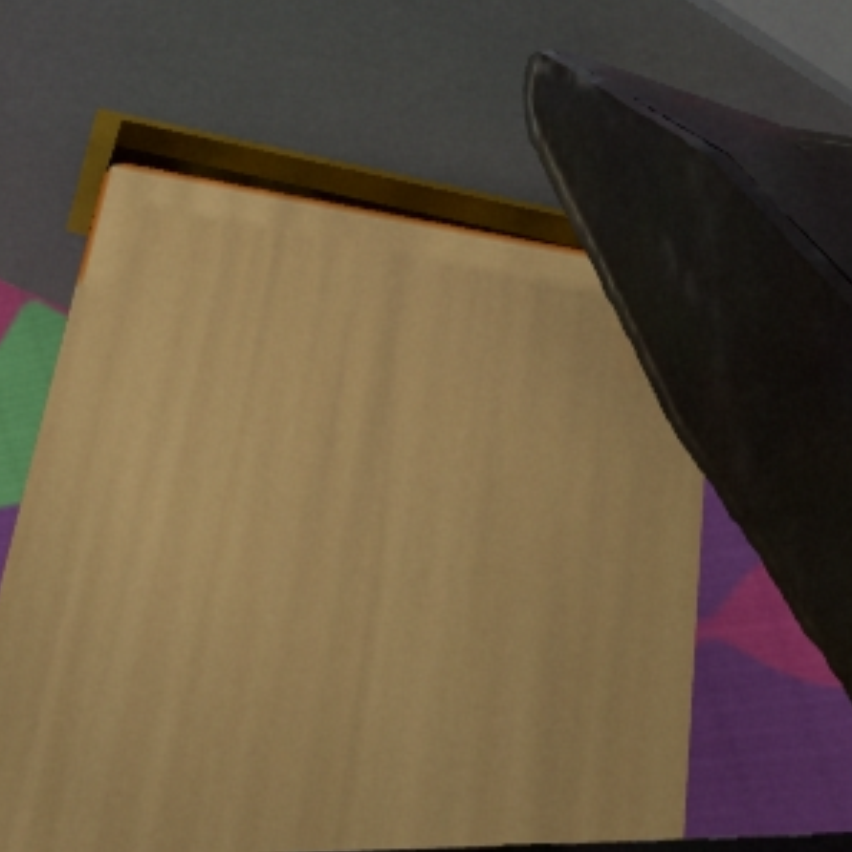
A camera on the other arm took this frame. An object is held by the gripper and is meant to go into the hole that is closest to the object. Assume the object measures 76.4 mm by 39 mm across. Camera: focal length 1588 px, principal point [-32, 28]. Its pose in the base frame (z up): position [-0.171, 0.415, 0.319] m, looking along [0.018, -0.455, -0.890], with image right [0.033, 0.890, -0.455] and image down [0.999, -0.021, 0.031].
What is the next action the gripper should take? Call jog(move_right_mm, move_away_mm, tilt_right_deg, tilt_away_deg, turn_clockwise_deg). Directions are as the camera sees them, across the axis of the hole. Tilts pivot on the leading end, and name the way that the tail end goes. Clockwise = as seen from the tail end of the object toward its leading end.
jog(-1.3, -1.2, 3, 0, 10)
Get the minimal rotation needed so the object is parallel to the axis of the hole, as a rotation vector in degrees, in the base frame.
[-2, 0, 2]
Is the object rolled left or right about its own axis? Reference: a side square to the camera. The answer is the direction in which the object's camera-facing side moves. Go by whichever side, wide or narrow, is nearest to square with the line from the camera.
Right
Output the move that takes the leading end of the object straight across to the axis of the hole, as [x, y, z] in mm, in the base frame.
[-0.8, -0.9, 1.2]
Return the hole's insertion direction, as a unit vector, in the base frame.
[-0.84, 0.00, -0.54]
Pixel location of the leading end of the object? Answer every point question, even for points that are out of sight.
[384, 269]
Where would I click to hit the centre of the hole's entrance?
[378, 240]
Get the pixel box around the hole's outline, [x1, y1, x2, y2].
[88, 119, 727, 346]
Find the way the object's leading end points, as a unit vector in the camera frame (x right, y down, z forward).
[0.26, -0.85, 0.45]
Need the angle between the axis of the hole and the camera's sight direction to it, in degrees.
66.9
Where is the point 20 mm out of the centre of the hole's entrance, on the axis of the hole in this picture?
[363, 378]
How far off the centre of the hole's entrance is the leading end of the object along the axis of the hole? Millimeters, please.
3.6 mm
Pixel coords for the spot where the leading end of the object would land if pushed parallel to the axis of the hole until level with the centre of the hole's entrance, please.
[387, 245]
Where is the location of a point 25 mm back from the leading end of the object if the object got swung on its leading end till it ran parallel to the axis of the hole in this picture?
[366, 445]
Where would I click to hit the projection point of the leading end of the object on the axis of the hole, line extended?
[375, 264]
